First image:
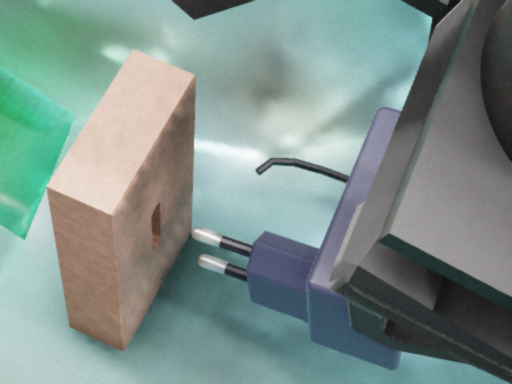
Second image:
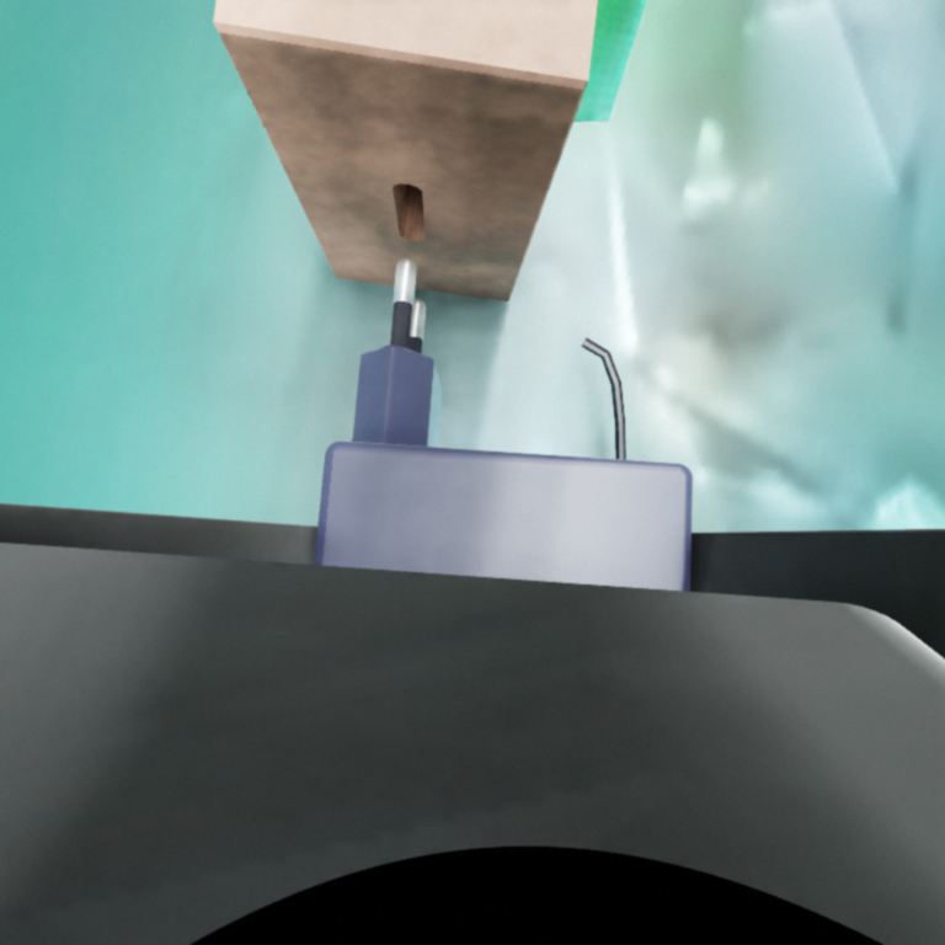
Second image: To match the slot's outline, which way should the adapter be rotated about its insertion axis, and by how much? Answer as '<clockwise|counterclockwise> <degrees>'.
clockwise 5

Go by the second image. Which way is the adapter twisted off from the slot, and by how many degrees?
Counterclockwise, 5°

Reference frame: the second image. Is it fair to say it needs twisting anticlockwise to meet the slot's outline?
No

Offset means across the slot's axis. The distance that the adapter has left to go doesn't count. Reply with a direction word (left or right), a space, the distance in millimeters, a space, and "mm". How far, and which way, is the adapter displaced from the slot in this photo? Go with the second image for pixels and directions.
right 2 mm

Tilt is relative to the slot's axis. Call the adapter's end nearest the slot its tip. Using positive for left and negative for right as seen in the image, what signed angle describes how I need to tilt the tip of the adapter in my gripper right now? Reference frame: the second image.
-2°

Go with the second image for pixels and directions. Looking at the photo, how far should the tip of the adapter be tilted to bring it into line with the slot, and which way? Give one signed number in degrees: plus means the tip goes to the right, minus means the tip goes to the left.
2°

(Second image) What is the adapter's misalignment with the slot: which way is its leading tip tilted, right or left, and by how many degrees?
Left, 2 degrees

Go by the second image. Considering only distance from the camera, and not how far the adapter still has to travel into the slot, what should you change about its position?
Move it closer to the camera

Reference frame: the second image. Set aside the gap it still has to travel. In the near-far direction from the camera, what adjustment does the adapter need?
Move it nearer the camera.

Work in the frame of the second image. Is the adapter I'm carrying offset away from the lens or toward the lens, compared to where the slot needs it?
It's offset away from the lens.

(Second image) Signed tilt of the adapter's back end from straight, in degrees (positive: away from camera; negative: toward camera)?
-5°

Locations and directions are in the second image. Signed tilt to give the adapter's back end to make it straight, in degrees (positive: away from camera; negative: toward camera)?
+5°

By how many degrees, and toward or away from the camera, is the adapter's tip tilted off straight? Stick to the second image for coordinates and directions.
5 degrees, away from the camera.
